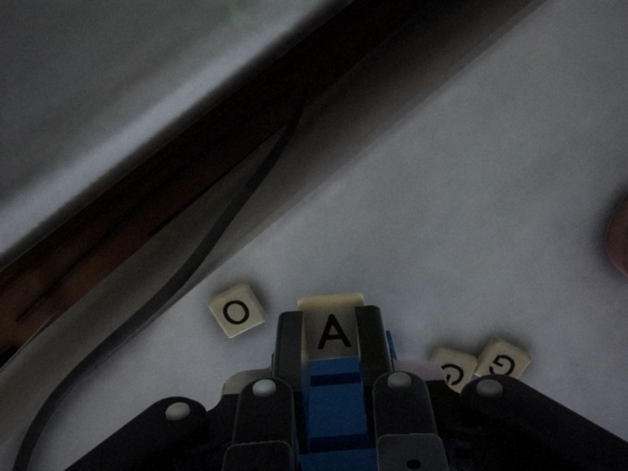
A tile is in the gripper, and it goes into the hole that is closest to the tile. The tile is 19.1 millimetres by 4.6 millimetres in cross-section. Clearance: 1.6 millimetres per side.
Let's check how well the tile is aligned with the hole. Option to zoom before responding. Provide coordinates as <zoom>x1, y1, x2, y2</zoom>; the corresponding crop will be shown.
<zoom>140, 161, 450, 471</zoom>
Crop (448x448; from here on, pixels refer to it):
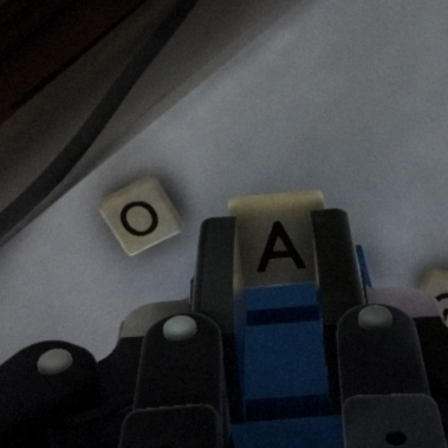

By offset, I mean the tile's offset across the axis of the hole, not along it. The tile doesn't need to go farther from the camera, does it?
Yes, it does.

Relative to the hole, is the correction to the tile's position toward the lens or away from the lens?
Away from the lens

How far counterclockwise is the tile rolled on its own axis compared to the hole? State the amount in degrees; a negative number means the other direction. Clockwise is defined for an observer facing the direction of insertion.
1

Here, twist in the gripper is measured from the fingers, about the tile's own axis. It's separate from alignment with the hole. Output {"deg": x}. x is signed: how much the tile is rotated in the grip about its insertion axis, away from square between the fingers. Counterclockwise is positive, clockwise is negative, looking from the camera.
{"deg": 2}

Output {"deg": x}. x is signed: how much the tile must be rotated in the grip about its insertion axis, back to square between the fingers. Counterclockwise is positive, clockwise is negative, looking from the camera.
{"deg": -2}

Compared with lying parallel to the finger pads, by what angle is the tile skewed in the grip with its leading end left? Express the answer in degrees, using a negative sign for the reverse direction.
0

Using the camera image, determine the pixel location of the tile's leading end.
(282, 282)

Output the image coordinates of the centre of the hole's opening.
(293, 407)

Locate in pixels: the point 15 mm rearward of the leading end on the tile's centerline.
(276, 216)

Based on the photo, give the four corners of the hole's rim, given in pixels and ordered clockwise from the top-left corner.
(244, 400), (342, 392), (345, 414), (243, 422)

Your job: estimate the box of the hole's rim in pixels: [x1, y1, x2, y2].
[243, 392, 345, 422]

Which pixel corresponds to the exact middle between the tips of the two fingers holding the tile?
(280, 254)

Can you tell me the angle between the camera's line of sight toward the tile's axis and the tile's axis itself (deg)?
60 degrees

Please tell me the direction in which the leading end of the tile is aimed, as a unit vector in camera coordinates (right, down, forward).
[0.09, 0.95, 0.31]

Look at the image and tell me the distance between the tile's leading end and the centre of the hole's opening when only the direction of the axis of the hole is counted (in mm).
33.6 mm

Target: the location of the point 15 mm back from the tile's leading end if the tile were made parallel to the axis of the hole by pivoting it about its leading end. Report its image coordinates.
(276, 216)

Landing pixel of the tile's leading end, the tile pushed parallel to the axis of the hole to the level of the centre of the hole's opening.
(295, 418)
